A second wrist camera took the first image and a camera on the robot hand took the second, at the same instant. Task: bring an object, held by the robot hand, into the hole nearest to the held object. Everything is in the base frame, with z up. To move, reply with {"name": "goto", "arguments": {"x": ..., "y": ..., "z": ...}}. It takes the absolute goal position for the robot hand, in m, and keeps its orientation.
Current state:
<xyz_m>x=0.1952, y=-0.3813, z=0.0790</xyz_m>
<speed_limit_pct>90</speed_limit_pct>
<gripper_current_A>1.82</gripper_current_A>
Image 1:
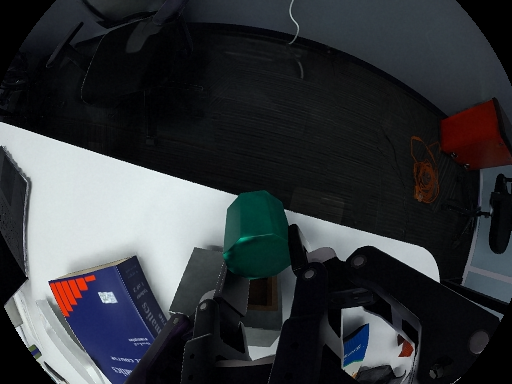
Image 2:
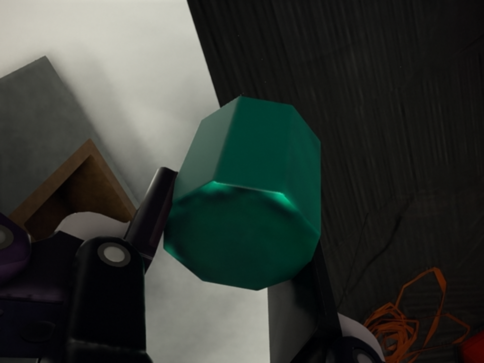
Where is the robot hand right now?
x=0.1952, y=-0.3813, z=0.0790
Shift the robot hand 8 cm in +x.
{"name": "goto", "arguments": {"x": 0.2752, "y": -0.3813, "z": 0.0790}}
